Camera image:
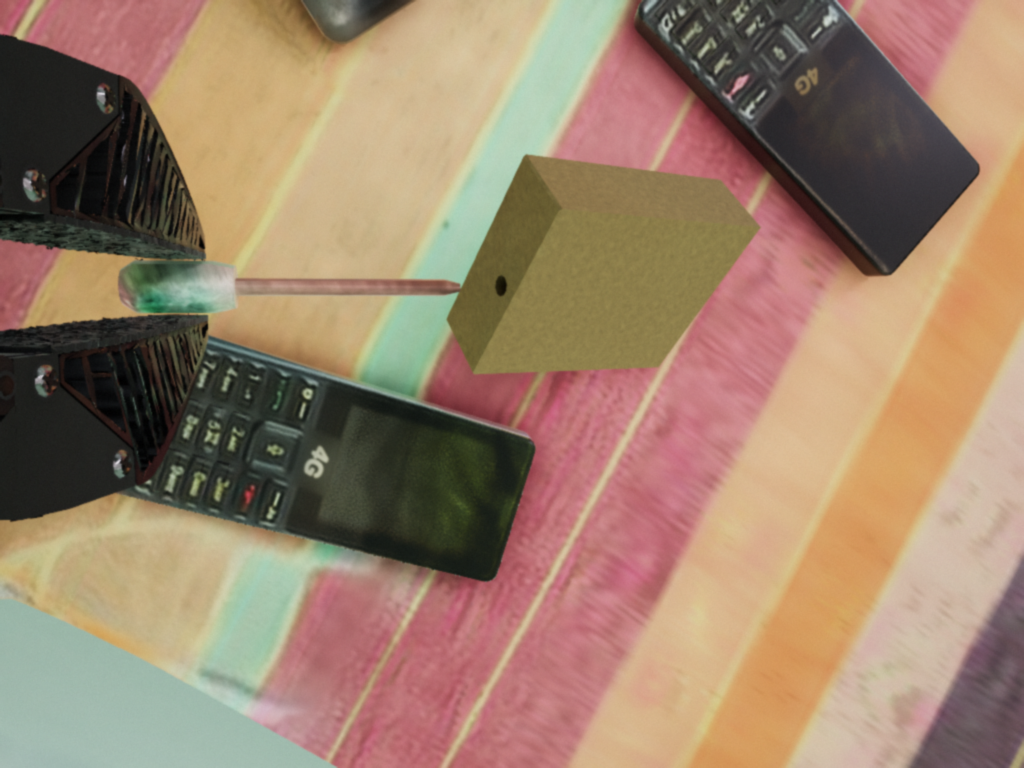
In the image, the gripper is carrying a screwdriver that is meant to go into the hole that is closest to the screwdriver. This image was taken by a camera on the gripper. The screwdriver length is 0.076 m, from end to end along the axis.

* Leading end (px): (460, 287)
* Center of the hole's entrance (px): (500, 285)
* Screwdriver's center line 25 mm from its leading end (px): (354, 287)
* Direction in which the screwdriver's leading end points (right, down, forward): [0.98, -0.02, 0.19]
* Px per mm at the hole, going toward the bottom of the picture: 4.3
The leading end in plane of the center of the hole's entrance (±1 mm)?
No
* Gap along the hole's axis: 6.6 mm
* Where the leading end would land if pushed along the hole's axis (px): (483, 288)
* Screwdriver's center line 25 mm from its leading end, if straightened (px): (363, 285)
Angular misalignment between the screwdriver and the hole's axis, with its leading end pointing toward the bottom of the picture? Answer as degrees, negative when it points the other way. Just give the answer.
-1
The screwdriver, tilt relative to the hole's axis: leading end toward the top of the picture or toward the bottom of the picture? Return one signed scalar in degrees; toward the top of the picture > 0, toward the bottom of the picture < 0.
1
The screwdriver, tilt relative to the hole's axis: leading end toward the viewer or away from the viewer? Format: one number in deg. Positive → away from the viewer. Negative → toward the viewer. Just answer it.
-22
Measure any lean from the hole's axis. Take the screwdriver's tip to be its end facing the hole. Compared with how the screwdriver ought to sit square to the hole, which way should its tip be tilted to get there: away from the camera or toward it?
Away from the camera
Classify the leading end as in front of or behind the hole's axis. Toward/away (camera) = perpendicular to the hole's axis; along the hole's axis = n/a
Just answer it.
Behind
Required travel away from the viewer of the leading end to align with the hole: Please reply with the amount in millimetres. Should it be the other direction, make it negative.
-7.9
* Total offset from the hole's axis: 8.0 mm
